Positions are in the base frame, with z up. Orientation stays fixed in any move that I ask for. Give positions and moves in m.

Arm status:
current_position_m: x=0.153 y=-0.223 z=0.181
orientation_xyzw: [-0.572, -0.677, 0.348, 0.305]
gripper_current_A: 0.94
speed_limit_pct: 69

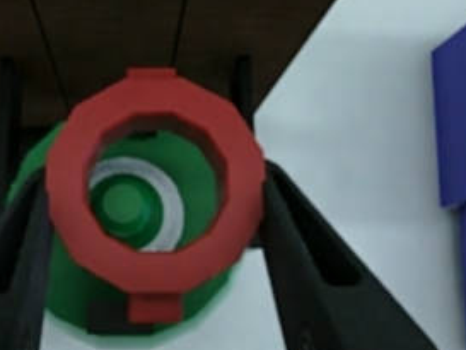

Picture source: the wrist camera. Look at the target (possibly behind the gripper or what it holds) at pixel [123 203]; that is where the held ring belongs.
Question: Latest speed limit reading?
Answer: 69%
